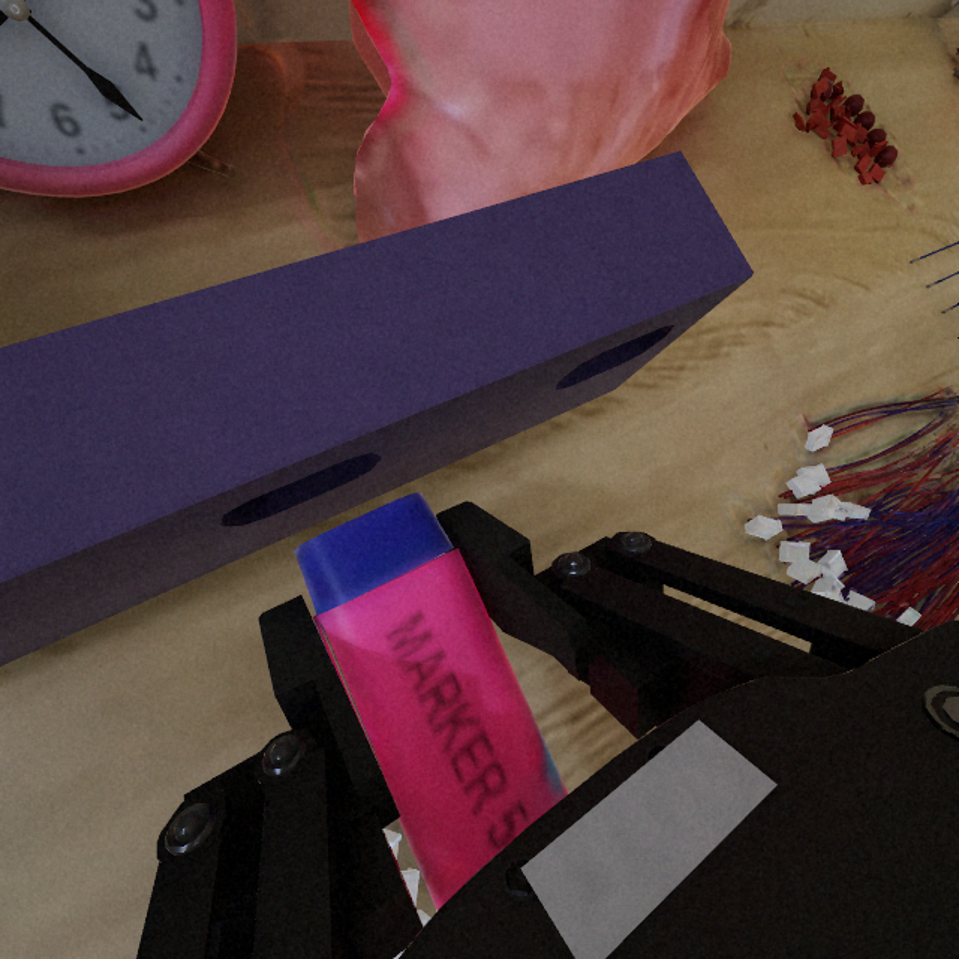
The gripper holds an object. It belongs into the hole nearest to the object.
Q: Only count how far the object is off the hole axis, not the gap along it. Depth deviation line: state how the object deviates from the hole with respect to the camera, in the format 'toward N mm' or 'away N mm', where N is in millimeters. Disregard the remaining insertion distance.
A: toward 5 mm
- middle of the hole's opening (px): [305, 490]
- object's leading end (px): [360, 521]
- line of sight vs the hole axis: 76.8°
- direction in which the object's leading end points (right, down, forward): [-0.45, -0.89, 0.10]
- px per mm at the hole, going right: 5.9
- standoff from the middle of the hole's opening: 10 mm
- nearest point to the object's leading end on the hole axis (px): [328, 540]
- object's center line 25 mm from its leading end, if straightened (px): [424, 656]
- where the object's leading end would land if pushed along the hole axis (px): [335, 470]
